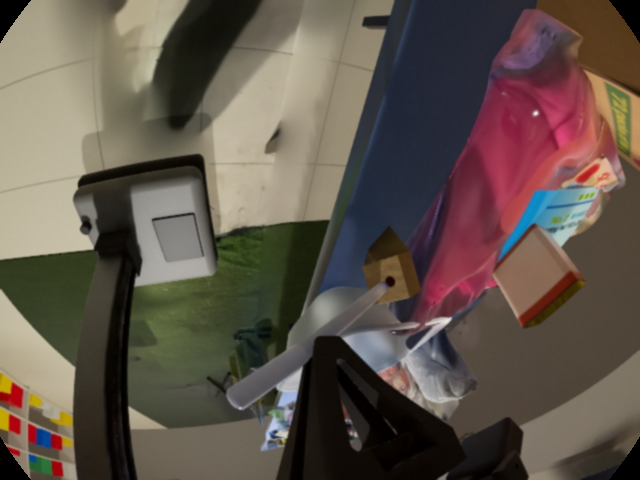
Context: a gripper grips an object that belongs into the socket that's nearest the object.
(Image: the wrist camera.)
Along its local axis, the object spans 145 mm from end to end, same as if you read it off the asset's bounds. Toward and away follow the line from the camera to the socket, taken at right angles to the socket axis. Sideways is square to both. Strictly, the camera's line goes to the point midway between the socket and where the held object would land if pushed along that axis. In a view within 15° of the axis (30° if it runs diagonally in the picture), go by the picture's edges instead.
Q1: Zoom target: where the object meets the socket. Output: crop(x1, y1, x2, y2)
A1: crop(350, 220, 450, 320)
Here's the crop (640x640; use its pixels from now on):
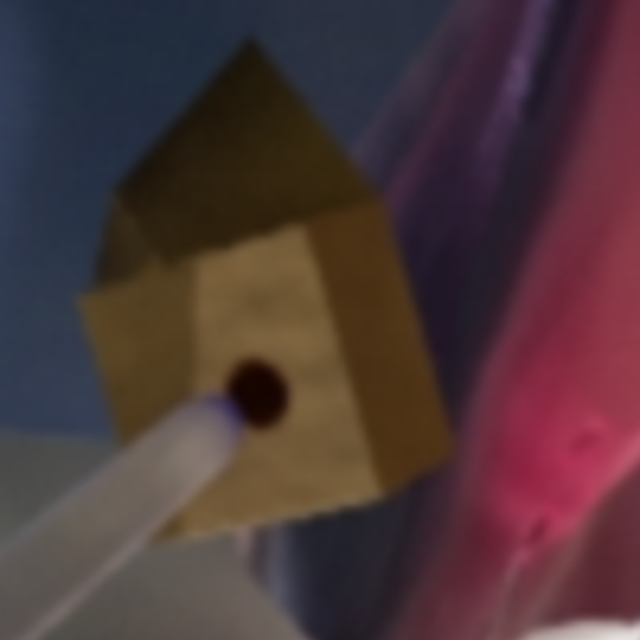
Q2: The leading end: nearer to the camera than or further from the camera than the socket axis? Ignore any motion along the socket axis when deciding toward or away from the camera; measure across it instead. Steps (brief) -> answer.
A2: Leading end at [220, 419], socket at [257, 394]
Gap along the axis ≈ 18.7 mm
Pushed straight in, it lands at [290, 389]
Its miss has a component of 33.0 px nearer to the camera
Scale that way ≈ 6.44 px/mm
Offset = 33.0 / 6.44 = 5.1 mm
Answer: Nearer
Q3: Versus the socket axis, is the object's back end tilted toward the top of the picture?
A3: No
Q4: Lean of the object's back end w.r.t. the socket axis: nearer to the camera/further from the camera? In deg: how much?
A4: Nearer, 5°
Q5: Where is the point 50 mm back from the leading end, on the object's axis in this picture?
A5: [27, 584]
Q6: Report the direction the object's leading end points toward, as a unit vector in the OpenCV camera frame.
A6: [0.58, -0.18, 0.79]
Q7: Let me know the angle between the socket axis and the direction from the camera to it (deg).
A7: 31°
